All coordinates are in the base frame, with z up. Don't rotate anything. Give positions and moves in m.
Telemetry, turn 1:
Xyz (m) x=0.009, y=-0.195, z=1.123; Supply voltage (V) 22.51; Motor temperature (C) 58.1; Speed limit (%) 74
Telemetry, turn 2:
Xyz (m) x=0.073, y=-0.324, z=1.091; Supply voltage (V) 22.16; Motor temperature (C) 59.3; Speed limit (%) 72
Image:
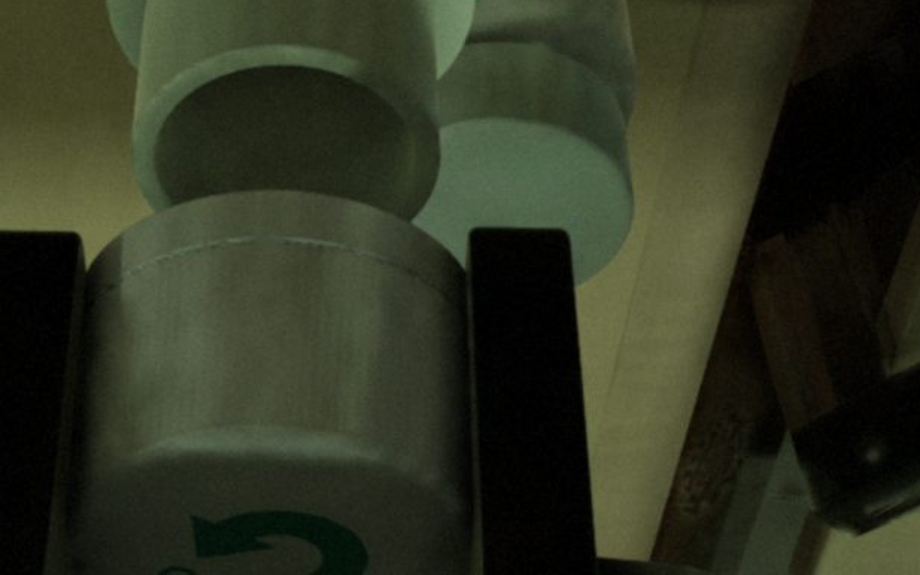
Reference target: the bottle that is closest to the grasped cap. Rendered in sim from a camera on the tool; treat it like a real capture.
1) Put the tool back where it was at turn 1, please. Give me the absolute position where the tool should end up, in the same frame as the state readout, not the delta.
x=0.009, y=-0.195, z=1.123
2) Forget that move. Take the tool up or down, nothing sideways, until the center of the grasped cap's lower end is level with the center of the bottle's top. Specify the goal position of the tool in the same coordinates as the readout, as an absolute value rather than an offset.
x=0.073, y=-0.324, z=1.076
